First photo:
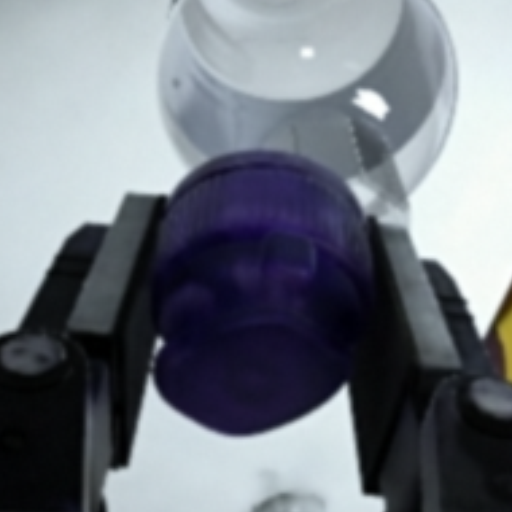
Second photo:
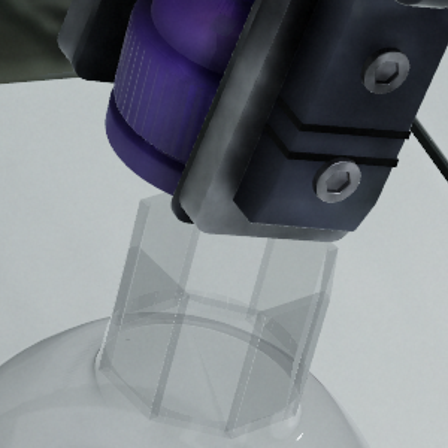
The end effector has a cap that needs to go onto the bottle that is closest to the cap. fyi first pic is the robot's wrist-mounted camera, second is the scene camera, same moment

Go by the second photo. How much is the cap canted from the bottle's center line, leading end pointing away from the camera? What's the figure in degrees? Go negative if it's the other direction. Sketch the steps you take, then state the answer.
Leading end at (232, 145)
10 mm back along its center line: (247, 76)
If it were straight, that would be at (249, 79)
The difference has a component of 2.6 px away from the camera
At about 4.54 px/mm, that's 2.6 / 4.54 = 0.6 mm
Its rear end leans asin(0.6 / 10) = 3° that way, so its leading end points towards the camera
So: -3

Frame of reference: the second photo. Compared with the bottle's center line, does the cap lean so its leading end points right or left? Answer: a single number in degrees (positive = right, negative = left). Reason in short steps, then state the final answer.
Leading end at (232, 145)
10 mm back along its center line: (247, 76)
If it were straight, that would be at (249, 79)
The difference has a component of 2.5 px left
At about 8.19 px/mm, that's 2.5 / 8.19 = 0.3 mm
Its rear end leans asin(0.3 / 10) = 2° that way, so its leading end points right
So: 2

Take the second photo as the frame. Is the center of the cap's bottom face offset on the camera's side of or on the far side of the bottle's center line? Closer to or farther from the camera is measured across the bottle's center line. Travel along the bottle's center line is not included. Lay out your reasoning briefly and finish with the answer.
The second photo: leading end at (232, 145), bottle at (235, 247)
The first photo: leading end at (263, 238), bottle at (336, 241)
Let g be the gap along the axis, d the offset away from the second photo's camera, and s the offset to the right in the second photo
s ≈ -3.5 mm
In the second photo it looks 12.1 mm out along the axis: 0.81 g + 0.59 d = 12.1
In the first photo it looks -2.5 mm out along the axis: 0.66 g - 0.59 d - 0.47 s = -2.5
Solving: g = 5.4 mm, d = 13.1 mm
So: far side

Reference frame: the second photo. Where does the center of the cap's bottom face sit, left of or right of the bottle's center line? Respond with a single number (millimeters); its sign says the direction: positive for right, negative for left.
-3.5
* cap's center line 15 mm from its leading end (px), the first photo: (259, 308)
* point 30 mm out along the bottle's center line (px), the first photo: (361, 387)
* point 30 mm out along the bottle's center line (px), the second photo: (288, 46)
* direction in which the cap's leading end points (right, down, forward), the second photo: [-0.18, 0.80, 0.58]
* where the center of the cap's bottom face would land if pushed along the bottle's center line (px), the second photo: (223, 180)
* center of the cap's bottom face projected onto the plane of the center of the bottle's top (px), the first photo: (262, 216)

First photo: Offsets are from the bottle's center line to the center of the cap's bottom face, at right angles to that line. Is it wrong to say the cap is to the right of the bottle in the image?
Yes

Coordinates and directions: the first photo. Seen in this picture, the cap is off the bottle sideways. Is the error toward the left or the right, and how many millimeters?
Toward the left, 11.5 mm
